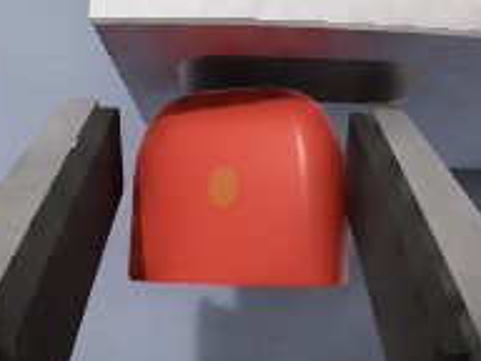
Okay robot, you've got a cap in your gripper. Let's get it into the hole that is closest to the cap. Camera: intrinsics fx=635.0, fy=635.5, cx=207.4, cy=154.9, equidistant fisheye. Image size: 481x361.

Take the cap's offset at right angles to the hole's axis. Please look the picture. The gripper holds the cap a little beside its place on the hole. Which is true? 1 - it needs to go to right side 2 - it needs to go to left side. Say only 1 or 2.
1

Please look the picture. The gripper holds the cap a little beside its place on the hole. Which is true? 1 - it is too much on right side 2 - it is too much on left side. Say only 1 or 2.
2

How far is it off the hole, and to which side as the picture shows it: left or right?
7.9 mm to the left
